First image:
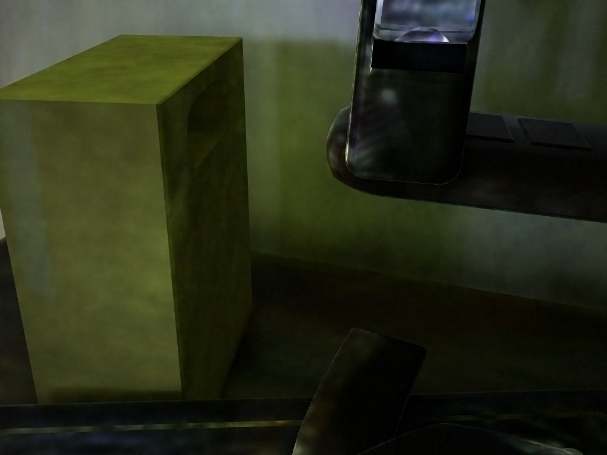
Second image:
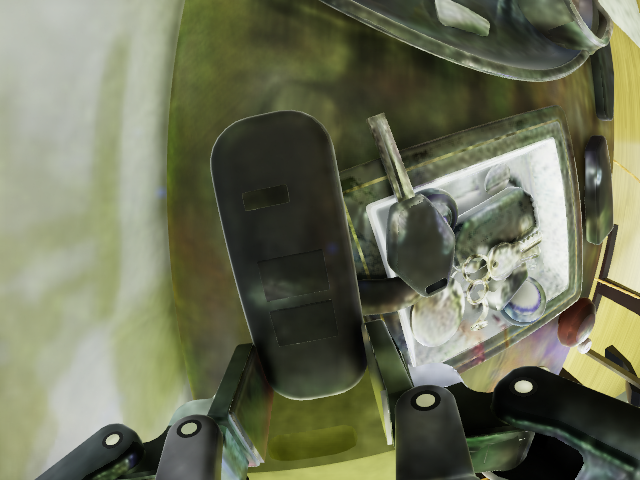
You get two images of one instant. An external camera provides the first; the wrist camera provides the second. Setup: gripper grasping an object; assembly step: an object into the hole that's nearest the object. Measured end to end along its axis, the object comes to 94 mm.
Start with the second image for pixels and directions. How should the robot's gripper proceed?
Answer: Tilt the object's tail end 4 degrees closer to the camera, pivoting on its leading end. Move the object 0.97 cm left. Then slide it straight in.
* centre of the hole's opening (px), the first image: (209, 118)
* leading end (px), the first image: (328, 139)
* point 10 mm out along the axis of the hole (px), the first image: (251, 120)
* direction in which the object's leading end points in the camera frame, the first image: [-0.99, -0.12, 0.09]
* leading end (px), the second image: (322, 391)
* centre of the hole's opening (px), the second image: (312, 443)
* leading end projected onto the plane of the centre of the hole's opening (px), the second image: (334, 438)
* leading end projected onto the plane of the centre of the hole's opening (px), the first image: (199, 134)
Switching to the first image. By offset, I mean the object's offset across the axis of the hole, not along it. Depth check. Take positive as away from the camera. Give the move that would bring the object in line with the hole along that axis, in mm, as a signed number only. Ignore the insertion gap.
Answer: +9.0
